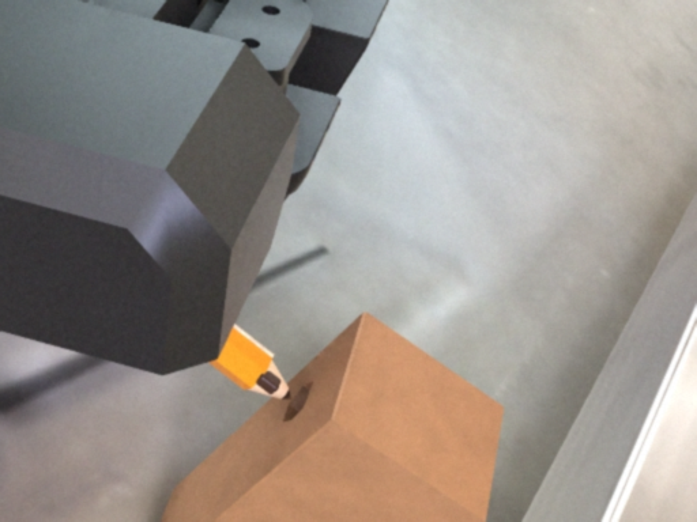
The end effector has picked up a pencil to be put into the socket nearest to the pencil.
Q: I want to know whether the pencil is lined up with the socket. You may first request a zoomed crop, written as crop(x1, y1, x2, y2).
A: crop(200, 330, 360, 490)
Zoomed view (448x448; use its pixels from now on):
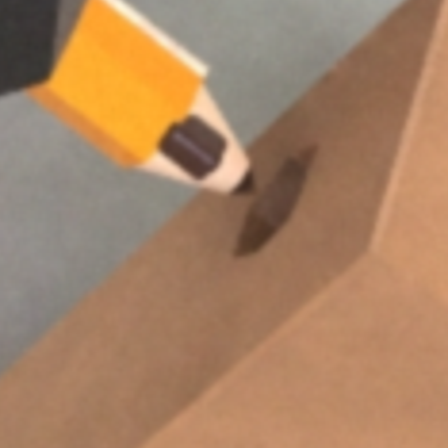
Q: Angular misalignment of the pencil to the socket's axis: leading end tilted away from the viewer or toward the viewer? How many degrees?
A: Away, 1°
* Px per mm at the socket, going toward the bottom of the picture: 12.6
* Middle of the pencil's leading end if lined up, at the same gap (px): [261, 192]
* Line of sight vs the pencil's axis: 74°
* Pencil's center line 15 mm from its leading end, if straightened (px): [106, 94]
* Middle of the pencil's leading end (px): [260, 195]
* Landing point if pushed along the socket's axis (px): [274, 204]
